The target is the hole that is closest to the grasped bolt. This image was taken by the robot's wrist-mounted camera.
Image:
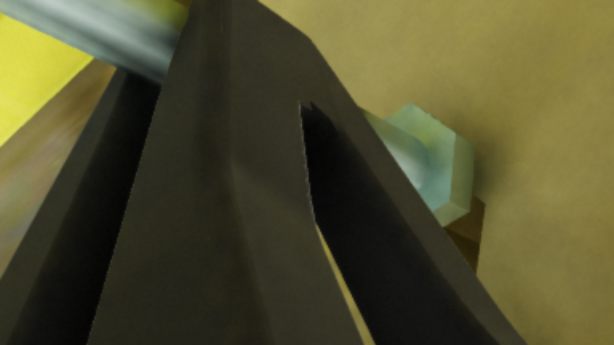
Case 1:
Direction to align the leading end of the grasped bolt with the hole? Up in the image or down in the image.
Down
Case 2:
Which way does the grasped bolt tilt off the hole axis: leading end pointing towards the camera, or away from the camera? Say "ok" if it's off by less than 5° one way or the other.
Away
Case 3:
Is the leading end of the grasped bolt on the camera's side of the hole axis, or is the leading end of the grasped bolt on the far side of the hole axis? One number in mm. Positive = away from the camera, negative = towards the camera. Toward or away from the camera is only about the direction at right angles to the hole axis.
2.5
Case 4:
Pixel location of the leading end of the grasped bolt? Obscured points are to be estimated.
(427, 178)
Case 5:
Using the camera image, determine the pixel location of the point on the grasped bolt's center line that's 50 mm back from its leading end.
(124, 22)
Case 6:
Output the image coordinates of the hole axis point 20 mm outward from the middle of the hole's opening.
(303, 178)
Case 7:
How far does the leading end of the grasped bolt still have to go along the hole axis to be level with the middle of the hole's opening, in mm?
2.6 mm
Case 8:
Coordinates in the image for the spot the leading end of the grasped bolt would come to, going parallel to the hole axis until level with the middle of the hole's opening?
(444, 186)
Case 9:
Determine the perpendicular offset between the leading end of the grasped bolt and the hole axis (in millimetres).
6.4 mm
